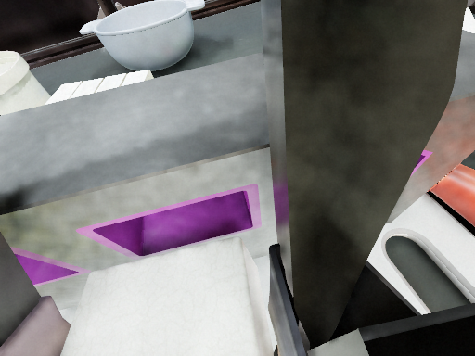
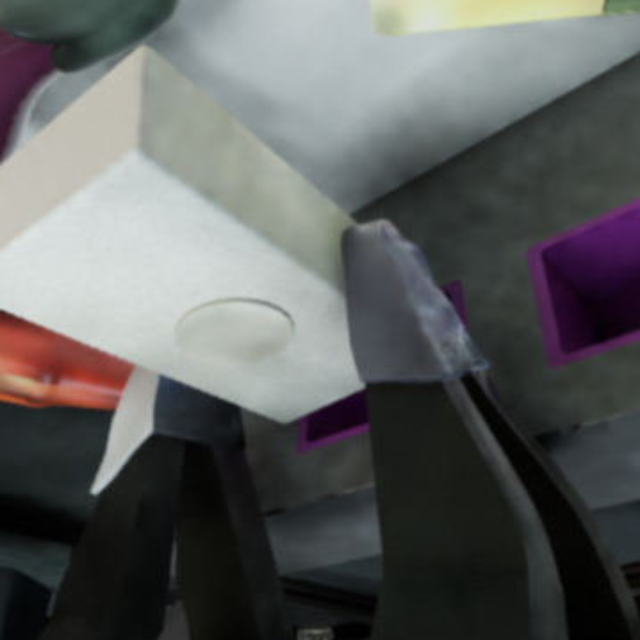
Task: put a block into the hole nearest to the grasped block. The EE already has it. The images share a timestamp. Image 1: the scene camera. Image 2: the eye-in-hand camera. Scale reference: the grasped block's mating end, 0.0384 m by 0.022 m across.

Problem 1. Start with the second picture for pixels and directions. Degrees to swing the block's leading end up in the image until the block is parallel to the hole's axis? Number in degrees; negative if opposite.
-1.5
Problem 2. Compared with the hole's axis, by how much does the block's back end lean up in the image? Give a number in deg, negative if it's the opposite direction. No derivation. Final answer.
-1.5
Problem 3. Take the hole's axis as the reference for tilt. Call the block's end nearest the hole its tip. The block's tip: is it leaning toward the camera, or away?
away
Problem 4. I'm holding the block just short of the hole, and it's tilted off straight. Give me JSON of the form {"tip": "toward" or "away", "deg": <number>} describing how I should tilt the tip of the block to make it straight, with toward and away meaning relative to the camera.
{"tip": "toward", "deg": 6.8}
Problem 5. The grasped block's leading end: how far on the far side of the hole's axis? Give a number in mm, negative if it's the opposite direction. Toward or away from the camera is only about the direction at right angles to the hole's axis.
-1.5
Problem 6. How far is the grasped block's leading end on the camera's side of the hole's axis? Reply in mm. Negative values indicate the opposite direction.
+1.5
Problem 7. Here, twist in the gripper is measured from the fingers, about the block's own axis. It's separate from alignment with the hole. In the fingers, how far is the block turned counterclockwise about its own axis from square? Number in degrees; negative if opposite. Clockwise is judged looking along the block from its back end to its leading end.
+6.3
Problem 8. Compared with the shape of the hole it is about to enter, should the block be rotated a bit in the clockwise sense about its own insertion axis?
Yes
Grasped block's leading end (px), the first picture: (182, 267)
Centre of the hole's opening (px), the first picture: (185, 228)
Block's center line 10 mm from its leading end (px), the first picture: (179, 310)
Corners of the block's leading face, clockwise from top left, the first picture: (87, 270), (240, 233), (257, 265), (141, 291)
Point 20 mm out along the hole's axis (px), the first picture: (190, 301)
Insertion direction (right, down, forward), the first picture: [-0.21, -0.77, 0.60]
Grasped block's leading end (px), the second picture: (348, 348)
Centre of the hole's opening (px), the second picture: (376, 368)
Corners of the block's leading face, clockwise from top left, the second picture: (277, 340), (414, 269), (436, 358), (284, 426)
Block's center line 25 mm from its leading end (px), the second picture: (272, 302)
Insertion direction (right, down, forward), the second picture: [0.63, 0.46, 0.63]
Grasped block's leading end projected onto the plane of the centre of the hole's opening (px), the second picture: (381, 369)
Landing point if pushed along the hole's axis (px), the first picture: (180, 228)
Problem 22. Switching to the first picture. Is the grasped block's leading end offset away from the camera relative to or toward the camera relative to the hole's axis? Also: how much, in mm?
0.4 mm toward
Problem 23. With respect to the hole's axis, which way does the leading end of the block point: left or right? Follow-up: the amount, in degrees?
5.5° right
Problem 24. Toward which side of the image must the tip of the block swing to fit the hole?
Left
